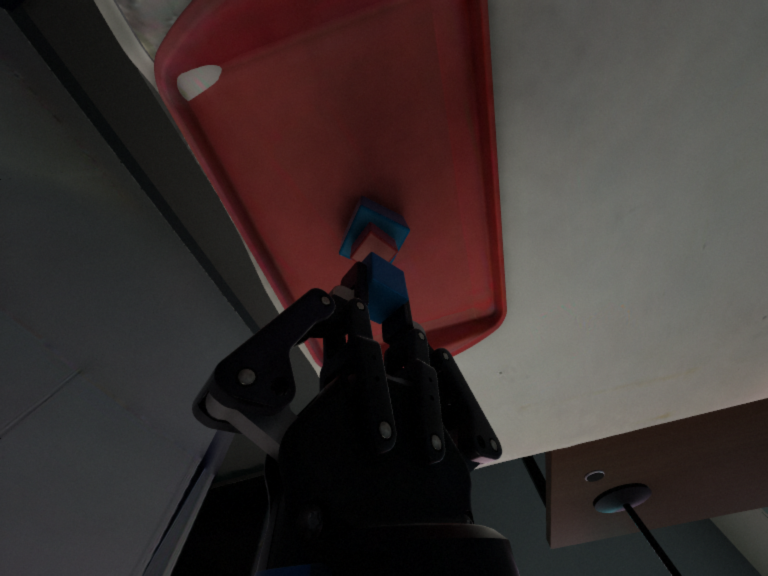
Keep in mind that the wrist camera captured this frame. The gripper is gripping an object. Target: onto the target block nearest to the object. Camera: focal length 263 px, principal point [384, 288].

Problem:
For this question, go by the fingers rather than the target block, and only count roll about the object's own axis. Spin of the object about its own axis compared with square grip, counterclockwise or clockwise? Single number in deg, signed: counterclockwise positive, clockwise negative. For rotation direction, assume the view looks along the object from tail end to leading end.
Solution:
-1
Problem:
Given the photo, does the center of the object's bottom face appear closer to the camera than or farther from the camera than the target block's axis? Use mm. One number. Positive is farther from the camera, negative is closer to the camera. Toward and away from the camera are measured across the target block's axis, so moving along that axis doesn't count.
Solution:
0.5
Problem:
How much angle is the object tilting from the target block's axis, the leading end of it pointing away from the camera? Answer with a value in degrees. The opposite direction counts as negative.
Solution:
-13
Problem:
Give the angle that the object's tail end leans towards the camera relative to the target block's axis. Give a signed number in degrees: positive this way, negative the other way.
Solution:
-13
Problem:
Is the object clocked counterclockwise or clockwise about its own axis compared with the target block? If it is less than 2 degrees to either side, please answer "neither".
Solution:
neither
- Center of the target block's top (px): [374, 254]
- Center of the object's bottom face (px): [375, 274]
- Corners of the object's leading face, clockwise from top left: [371, 250], [404, 271], [378, 295], [346, 277]
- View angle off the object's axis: 39 degrees
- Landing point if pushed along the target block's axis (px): [373, 255]
